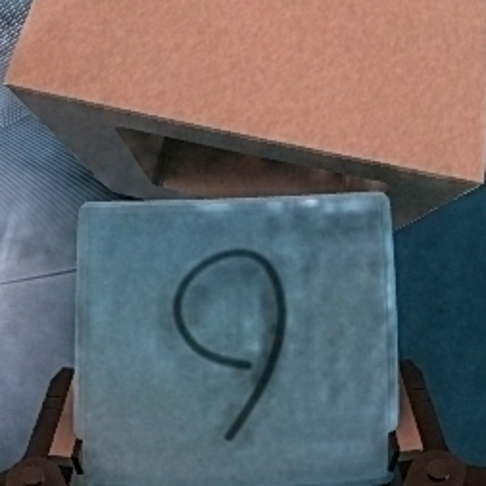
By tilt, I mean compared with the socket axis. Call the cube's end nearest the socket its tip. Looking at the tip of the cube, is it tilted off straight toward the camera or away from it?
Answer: Toward

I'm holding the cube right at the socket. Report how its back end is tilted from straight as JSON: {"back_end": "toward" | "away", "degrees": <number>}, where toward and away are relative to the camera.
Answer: {"back_end": "away", "degrees": 3}

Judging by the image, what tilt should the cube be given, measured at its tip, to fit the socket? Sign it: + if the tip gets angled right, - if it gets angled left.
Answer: 15°

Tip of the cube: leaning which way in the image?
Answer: Left

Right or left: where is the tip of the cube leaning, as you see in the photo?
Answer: left

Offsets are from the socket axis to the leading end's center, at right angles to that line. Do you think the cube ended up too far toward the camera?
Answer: Yes

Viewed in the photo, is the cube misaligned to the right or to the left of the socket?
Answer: Left
